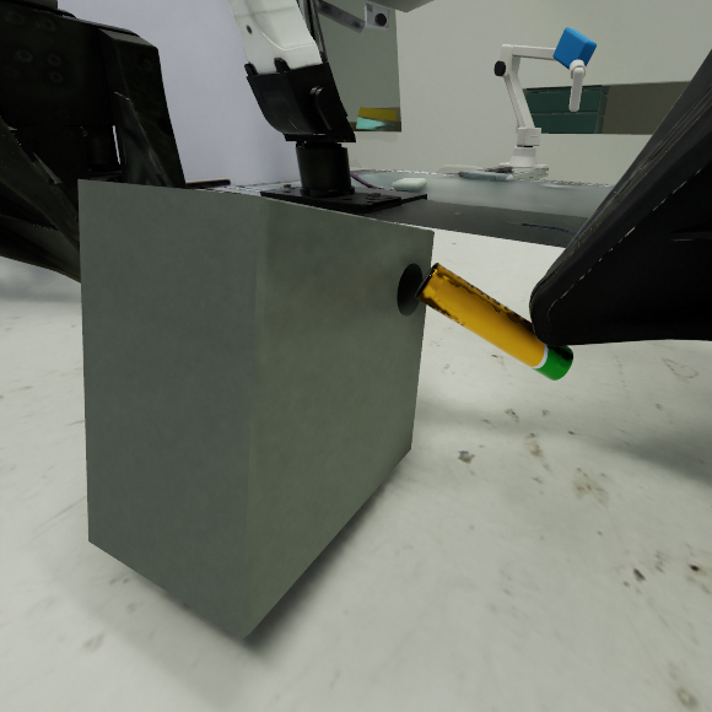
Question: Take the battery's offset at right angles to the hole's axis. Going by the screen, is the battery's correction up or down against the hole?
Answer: The correction is down on the screen.
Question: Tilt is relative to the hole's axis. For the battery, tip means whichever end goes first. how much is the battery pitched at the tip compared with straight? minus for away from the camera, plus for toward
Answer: +30°
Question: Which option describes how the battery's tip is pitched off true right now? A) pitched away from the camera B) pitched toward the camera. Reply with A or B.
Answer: B
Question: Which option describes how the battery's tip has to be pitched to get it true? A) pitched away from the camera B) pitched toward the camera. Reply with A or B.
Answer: A
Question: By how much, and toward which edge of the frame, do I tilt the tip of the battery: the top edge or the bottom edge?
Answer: 22° toward the bottom edge
